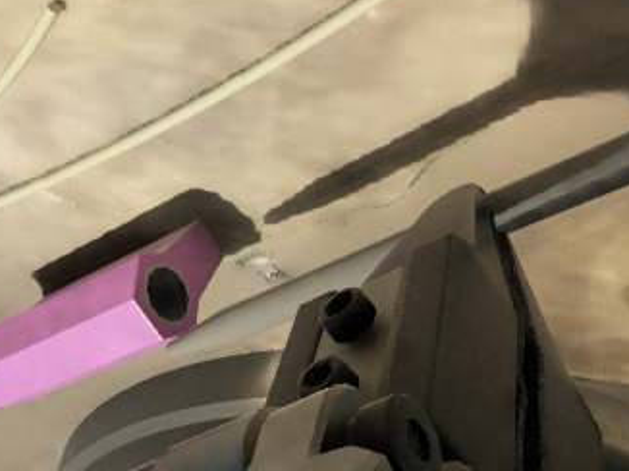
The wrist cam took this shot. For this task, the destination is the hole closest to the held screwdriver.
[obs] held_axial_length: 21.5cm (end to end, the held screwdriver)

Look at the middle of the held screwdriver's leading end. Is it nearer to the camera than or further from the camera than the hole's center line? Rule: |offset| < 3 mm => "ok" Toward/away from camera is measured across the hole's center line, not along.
Nearer
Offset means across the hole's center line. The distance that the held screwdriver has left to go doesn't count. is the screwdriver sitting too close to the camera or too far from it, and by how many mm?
too close to the camera, 5.4 mm
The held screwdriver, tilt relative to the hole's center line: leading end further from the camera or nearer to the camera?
Further
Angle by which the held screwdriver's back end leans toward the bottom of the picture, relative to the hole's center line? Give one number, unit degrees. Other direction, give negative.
-1
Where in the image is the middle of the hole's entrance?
(168, 293)
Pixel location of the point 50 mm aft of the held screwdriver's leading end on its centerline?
(402, 253)
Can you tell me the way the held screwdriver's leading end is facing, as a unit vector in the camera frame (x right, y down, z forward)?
[-0.71, 0.43, 0.56]
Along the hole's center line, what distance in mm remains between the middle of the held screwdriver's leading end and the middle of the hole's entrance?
0.9 mm
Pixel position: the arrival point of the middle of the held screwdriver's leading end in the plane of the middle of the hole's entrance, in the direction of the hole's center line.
(167, 351)
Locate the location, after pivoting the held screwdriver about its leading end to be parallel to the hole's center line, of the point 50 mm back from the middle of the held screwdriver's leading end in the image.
(409, 253)
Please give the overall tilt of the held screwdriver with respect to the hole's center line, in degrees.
2°
